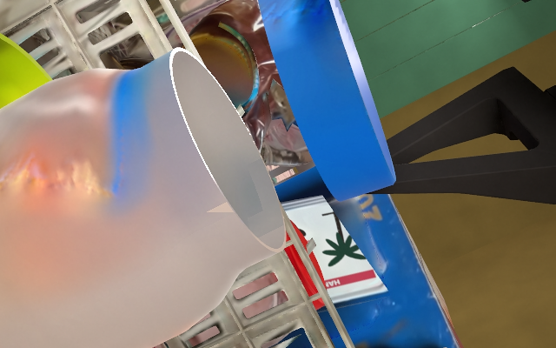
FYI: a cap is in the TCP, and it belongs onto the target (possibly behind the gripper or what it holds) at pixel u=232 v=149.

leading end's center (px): (302, 83)
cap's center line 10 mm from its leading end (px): (332, 73)
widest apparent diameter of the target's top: 227 px
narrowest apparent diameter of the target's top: 54 px
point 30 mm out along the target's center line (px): (316, 105)
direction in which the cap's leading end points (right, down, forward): [-0.93, 0.31, 0.21]
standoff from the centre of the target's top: 29.0 mm
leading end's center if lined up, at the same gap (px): (313, 107)
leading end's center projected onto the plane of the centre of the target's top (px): (223, 125)
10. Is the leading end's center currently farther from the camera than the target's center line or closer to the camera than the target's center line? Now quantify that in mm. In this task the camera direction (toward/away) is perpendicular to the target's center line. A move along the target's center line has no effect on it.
4.3 mm farther
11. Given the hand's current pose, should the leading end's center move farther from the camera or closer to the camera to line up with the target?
closer
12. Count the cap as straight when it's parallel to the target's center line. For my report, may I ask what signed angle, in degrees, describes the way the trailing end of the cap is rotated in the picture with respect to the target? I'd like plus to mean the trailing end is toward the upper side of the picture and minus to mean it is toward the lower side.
-8°
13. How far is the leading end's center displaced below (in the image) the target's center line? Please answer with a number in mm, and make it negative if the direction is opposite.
-8.0
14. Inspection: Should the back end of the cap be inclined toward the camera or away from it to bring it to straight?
The back end should be inclined 2° away from the camera.
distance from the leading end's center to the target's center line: 9.0 mm
